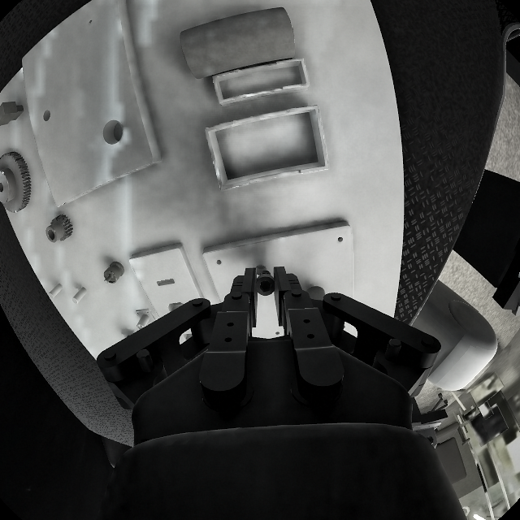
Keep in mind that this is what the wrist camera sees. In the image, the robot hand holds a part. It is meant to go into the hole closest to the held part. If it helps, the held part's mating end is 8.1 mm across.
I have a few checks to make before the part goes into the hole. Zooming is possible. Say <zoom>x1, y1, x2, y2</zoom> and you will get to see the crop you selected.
<zoom>230, 230, 330, 330</zoom>
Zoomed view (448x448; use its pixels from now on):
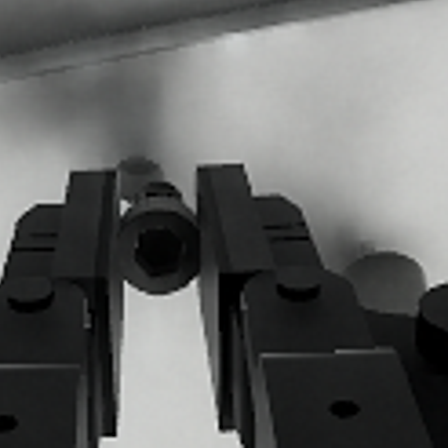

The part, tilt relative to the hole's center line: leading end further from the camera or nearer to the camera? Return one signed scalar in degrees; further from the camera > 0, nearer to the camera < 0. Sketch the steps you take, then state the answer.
Leading end at (159, 205)
20 mm back along its center line: (159, 237)
If it were straight, that would be at (159, 278)
The difference has a component of 36.6 px nearer to the camera
At about 5.46 px/mm, that's 36.6 / 5.46 = 6.7 mm
Its tail end leans asin(6.7 / 20) = 20° that way, so its leading end points further from the camera
=> 20

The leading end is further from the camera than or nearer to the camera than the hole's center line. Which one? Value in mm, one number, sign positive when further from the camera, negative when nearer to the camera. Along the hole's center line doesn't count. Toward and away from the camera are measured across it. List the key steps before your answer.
Leading end at (159, 205), hole at (138, 181)
Gap along the axis ≈ 4.0 mm
Pushed straight in, it lands at (159, 191)
Its miss has a component of 10.5 px further from the camera
Scale that way ≈ 5.06 px/mm
Offset = 10.5 / 5.06 = 2.1 mm
=> 2.1
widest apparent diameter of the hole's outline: 53 px
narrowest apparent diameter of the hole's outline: 45 px
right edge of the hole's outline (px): (164, 181)
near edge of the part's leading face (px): (159, 180)
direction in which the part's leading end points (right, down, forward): [0.02, -0.17, 0.98]
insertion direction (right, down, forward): [0.02, -0.49, 0.87]
